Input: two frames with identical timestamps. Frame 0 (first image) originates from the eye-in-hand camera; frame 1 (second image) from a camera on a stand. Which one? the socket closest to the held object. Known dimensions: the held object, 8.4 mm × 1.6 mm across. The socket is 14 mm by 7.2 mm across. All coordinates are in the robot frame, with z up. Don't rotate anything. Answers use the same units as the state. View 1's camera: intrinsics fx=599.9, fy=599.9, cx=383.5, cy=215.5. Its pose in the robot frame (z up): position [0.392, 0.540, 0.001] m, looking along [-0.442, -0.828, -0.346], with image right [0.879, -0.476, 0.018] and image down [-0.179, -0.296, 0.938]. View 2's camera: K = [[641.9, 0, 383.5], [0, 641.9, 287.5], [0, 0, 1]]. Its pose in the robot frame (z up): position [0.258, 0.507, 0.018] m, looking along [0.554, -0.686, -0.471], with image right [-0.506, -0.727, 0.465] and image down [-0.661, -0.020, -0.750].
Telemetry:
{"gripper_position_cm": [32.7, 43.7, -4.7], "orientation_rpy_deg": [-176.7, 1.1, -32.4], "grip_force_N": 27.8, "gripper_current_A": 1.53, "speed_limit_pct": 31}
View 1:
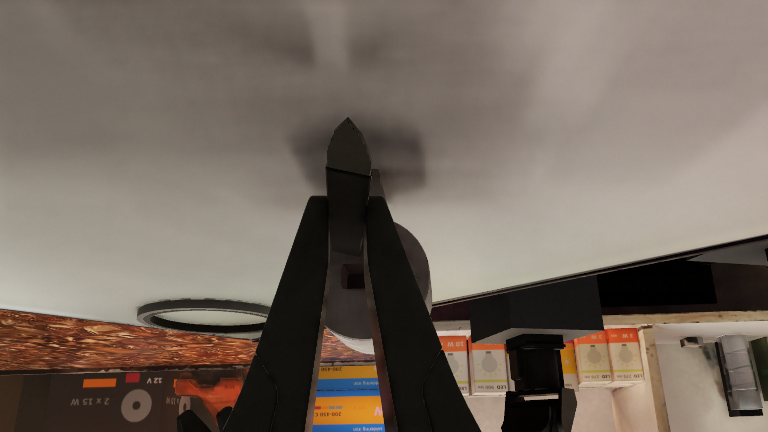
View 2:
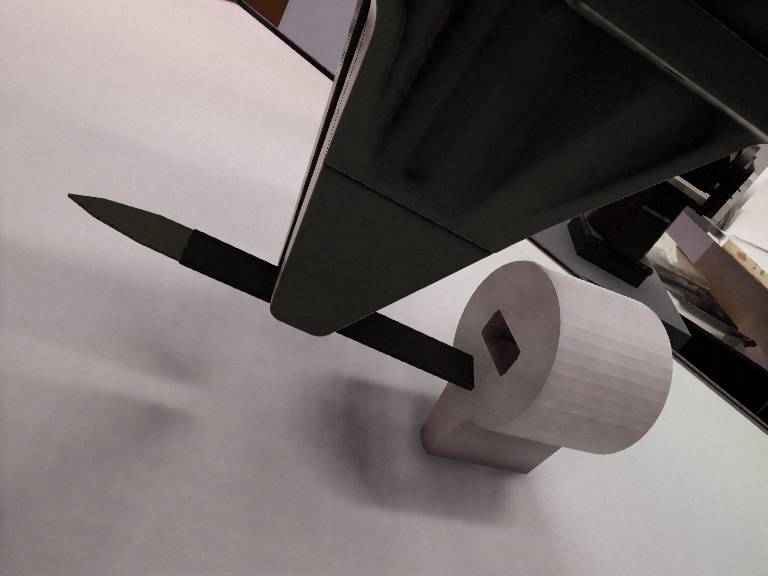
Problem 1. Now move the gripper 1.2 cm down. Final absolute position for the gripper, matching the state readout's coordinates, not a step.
[32.7, 43.7, -5.9]
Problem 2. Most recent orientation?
[-176.7, 1.1, -32.4]
